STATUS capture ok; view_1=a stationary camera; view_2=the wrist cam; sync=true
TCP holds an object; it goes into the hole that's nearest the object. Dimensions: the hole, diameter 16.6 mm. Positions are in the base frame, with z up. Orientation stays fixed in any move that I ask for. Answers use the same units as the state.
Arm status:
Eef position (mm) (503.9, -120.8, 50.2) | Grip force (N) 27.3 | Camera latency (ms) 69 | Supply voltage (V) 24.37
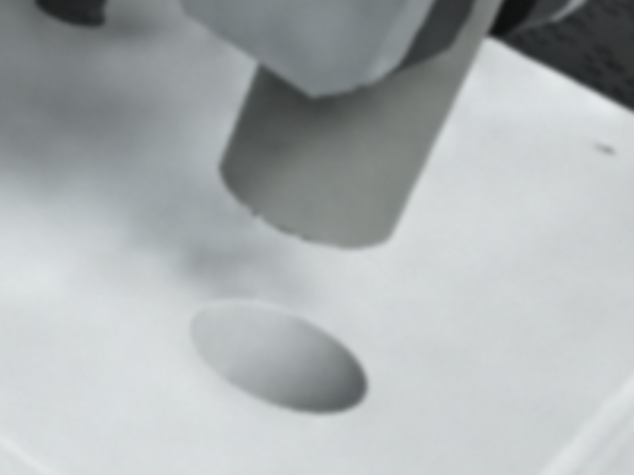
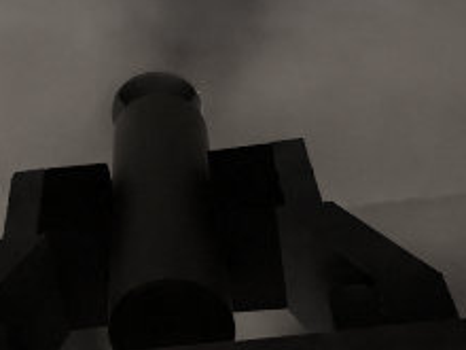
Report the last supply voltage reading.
24.37 V
